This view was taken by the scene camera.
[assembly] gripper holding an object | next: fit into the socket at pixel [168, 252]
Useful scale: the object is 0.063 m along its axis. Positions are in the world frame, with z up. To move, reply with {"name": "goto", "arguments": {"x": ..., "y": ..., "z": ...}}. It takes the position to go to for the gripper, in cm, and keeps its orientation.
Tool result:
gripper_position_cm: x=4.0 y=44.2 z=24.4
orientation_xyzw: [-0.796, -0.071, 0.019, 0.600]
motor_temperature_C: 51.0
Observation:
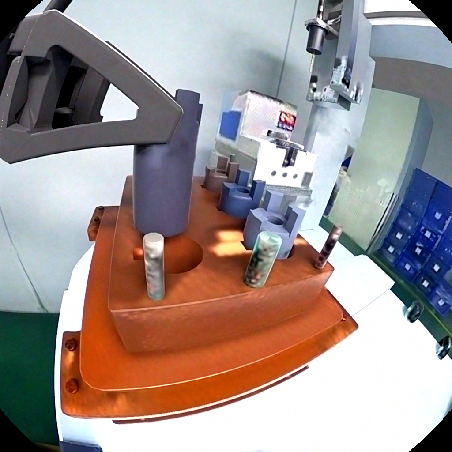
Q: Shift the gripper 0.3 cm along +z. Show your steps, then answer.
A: Now at x=4.0 y=44.2 z=24.4
Move by x=0.0 y=0.0 z=0.3
x: 4.0 + 0.0 = 4.0
y: 44.2 + 0.0 = 44.2
z: 24.4 + 0.3 = 24.7
Answer: {"name": "goto", "arguments": {"x": 4.0, "y": 44.2, "z": 24.7}}
